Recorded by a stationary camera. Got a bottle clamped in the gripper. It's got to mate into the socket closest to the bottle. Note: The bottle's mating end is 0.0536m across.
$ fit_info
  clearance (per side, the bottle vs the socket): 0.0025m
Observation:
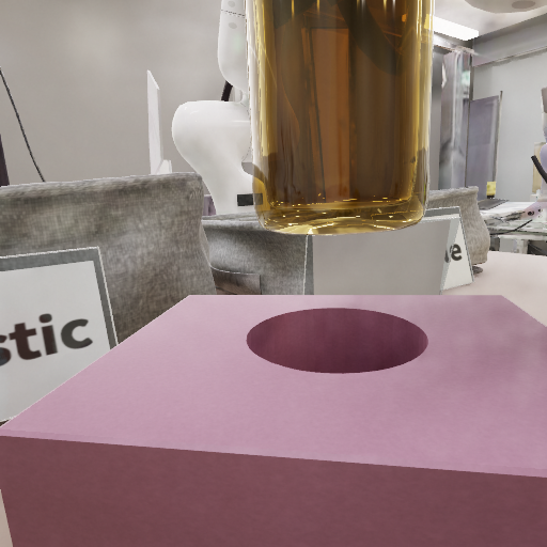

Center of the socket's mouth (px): (334, 333)
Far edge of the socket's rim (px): (334, 307)
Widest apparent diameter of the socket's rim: 182 px
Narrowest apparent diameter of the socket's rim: 65 px
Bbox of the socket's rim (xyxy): [246, 307, 427, 373]
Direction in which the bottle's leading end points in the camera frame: [0.04, 0.98, 0.20]
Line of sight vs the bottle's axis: 85°
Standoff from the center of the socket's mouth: 34.9 mm
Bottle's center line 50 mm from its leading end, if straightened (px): (336, 56)
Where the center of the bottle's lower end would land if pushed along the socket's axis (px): (339, 332)
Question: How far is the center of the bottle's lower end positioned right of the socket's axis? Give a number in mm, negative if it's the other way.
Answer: +1.9
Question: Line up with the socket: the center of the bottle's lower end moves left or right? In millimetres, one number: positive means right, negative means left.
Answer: -1.9
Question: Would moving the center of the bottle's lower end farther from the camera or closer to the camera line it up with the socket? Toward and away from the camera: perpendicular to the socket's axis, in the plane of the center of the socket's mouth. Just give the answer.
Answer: Closer
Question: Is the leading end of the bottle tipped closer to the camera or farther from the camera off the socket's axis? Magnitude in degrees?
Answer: 0°
